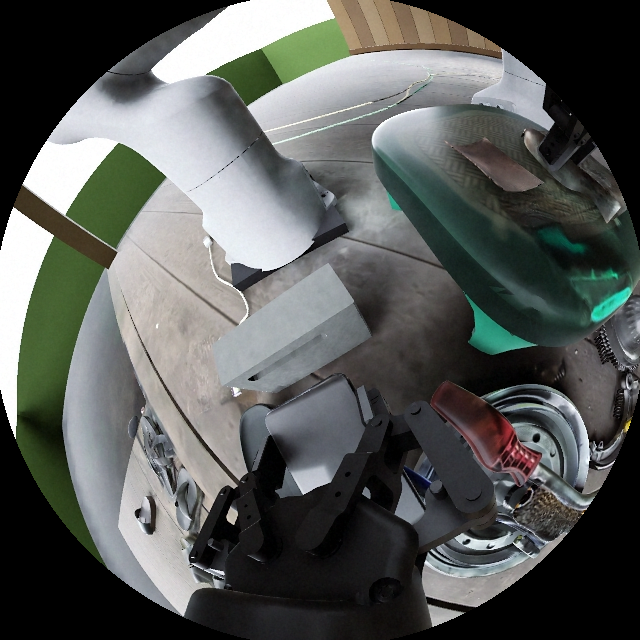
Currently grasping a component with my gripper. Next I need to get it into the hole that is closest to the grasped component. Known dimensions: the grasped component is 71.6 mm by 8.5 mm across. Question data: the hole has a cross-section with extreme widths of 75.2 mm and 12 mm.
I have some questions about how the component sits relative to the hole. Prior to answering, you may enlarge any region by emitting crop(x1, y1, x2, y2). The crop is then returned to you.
crop(160, 270, 410, 520)
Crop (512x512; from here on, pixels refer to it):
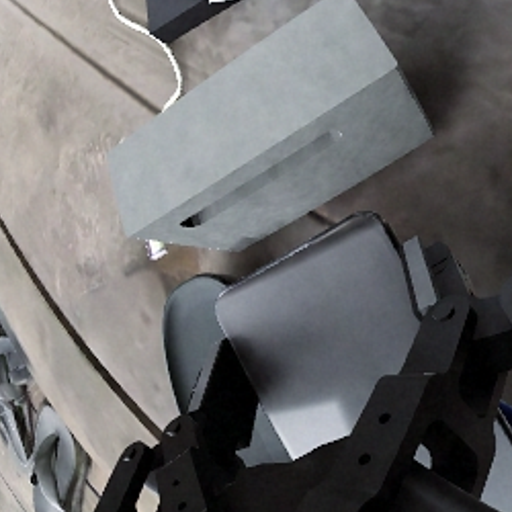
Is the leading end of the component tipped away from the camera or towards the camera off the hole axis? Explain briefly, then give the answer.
If it were straight, the component would be seen about 77° from end-on
It's seen about 80° from end-on
Its tail end leans 80 - 77 = 3° away from the camera, so its leading end points towards the camera
Answer: towards
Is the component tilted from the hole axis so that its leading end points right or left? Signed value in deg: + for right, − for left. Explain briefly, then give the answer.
Leading end at (287, 253)
50 mm back along its center line: (356, 381)
If it were straight, that would be at (349, 385)
The difference has a component of 8.1 px right
At about 3.08 px/mm, that's 8.1 / 3.08 = 2.6 mm
Its tail end leans asin(2.6 / 50) = 3° that way, so its leading end points left
Answer: -3
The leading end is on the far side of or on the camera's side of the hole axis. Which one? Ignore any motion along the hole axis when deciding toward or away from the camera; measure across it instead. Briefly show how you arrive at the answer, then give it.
Leading end at (287, 253), hole at (257, 183)
Gap along the axis ≈ 31.7 mm
Pushed straight in, it lands at (253, 176)
Its miss has a component of 7.8 px towards the camera
Scale that way ≈ 1.05 px/mm
Offset = 7.8 / 1.05 = 7.4 mm
Answer: camera's side
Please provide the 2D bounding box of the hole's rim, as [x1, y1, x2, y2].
[179, 130, 341, 227]
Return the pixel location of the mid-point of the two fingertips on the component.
(325, 314)
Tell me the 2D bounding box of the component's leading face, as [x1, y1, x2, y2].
[216, 207, 365, 292]
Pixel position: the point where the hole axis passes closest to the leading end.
(289, 257)
